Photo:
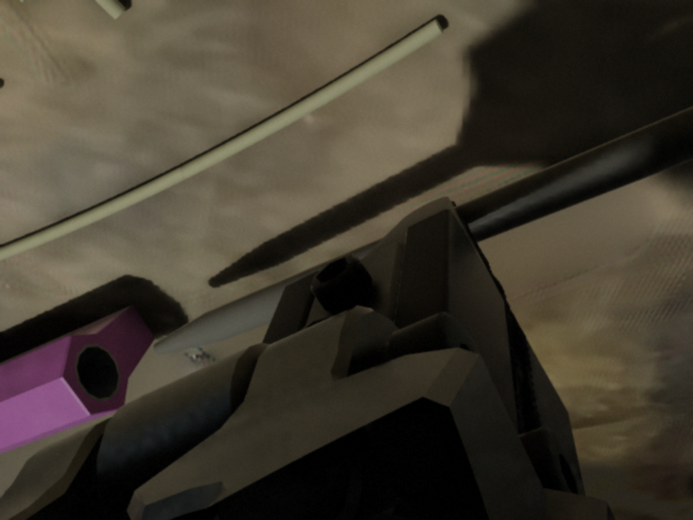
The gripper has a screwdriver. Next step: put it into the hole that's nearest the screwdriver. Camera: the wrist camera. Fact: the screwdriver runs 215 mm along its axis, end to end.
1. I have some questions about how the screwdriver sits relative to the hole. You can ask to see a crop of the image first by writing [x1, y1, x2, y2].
[40, 220, 290, 470]
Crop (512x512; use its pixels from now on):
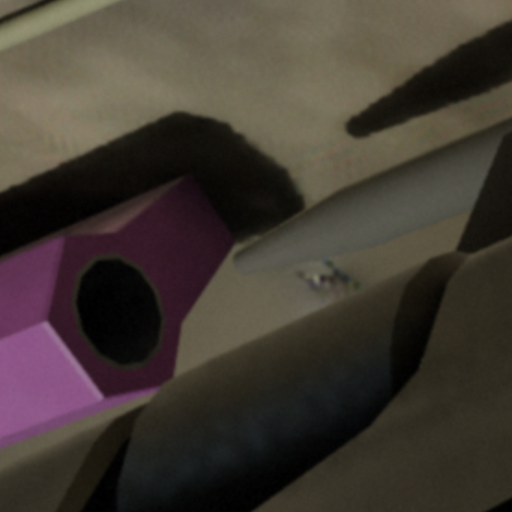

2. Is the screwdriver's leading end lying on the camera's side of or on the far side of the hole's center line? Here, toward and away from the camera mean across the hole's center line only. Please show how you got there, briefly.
Leading end at (243, 262), hole at (120, 311)
Gap along the axis ≈ 12.7 mm
Pushed straight in, it lands at (141, 303)
Its miss has a component of 23.0 px away from the camera
Scale that way ≈ 7.61 px/mm
Offset = 23.0 / 7.61 = 3.0 mm
Answer: far side

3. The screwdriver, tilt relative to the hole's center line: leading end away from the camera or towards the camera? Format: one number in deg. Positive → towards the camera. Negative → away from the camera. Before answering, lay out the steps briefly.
If it were straight, the screwdriver would be seen about 52° from end-on
It's seen about 44° from end-on
Its rear end leans 52 - 44 = 8° towards the camera, so its leading end points away from the camera
Answer: -8

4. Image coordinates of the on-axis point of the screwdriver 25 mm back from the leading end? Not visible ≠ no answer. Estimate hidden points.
(443, 182)

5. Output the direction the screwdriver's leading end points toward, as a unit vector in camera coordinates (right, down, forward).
[-0.80, 0.33, 0.49]
